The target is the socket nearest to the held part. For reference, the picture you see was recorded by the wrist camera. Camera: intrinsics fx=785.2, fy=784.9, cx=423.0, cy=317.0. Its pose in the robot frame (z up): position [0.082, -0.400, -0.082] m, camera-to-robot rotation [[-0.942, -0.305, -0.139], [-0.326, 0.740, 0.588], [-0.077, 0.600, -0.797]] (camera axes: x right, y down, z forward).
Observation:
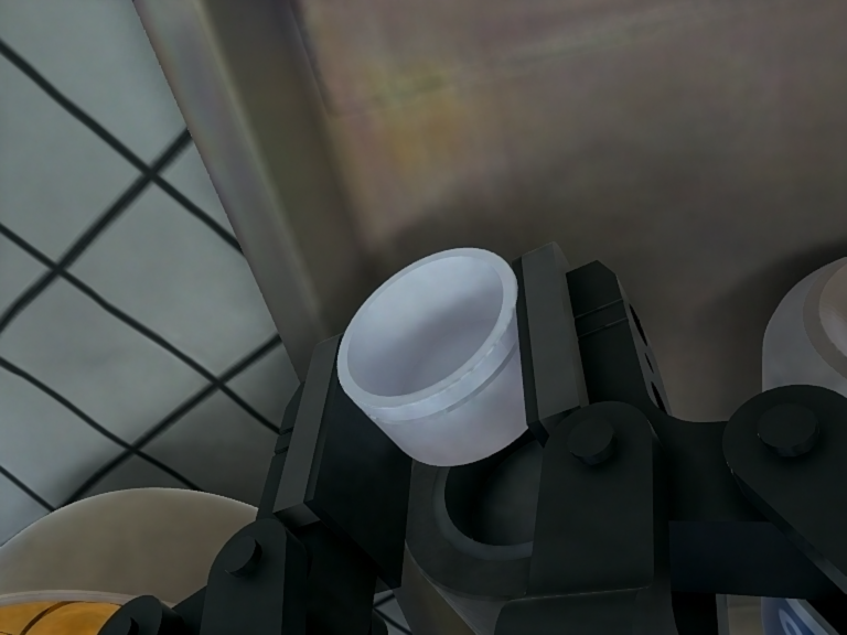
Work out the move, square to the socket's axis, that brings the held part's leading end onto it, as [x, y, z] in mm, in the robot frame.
[-0.9, -1.0, 3.2]
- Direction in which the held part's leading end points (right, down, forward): [0.50, 0.63, 0.59]
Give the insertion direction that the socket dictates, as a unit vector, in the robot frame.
[-0.76, 0.66, 0.00]
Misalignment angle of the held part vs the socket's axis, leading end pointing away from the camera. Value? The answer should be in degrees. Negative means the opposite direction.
7.0
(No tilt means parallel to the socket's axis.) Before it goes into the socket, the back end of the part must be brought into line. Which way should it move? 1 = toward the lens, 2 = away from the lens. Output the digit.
2
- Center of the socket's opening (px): (526, 464)
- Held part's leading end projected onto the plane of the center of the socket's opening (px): (519, 452)
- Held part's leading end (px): (474, 387)
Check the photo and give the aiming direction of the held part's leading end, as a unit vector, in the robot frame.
[-0.75, 0.65, -0.13]
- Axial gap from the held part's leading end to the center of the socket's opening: 1.65 cm
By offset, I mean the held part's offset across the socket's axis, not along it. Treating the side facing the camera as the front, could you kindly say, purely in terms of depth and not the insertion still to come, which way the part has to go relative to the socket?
Toward the front
